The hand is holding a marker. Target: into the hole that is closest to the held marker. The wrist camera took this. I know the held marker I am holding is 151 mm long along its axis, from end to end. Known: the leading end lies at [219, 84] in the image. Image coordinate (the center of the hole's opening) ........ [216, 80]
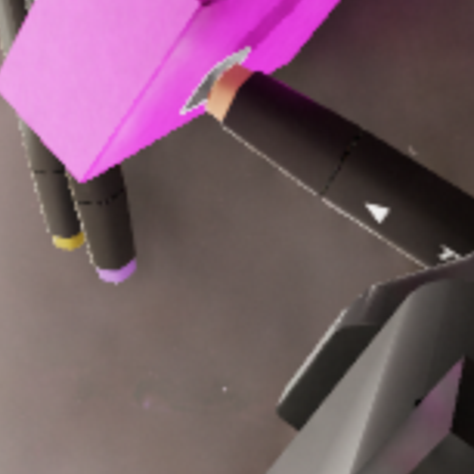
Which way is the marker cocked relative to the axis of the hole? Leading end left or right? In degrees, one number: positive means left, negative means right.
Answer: 12
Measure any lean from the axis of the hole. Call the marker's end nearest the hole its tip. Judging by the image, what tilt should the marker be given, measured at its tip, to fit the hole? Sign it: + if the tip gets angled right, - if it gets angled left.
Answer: 12°
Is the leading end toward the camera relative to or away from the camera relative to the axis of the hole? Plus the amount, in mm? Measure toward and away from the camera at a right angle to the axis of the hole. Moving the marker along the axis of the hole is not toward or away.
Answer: Can't tell exactly from this view: probably between 9 mm toward and 5 mm away. I'd look again from closer, or from another side.
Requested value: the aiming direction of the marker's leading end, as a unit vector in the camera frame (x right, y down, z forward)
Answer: [-0.82, -0.52, 0.23]
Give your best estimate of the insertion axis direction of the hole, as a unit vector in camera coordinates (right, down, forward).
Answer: [-0.69, -0.68, 0.23]
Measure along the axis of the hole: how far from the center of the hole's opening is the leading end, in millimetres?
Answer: 2 mm
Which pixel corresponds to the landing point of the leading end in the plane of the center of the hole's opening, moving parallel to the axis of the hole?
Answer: [213, 78]
